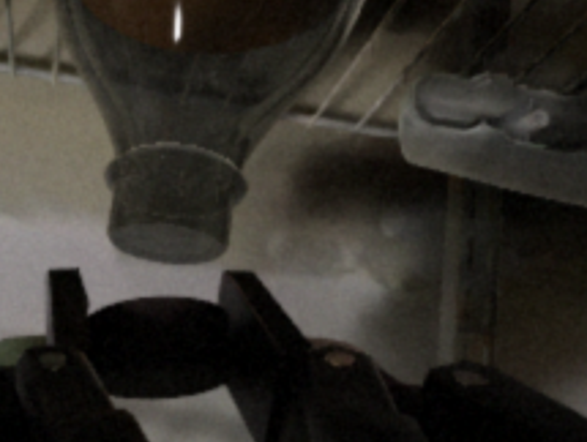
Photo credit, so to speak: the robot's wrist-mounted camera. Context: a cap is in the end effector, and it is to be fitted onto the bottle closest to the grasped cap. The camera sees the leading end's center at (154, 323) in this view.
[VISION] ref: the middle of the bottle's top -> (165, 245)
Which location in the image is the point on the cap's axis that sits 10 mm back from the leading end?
(158, 369)

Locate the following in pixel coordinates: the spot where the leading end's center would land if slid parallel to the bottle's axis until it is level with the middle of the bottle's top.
(165, 258)

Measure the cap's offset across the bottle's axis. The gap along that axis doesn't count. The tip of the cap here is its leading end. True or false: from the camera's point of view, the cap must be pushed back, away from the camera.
False

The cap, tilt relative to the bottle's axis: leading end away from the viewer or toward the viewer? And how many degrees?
away, 6 degrees

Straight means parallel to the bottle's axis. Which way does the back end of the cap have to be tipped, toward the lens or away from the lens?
Away from the lens

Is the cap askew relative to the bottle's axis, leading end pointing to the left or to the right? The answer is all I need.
left
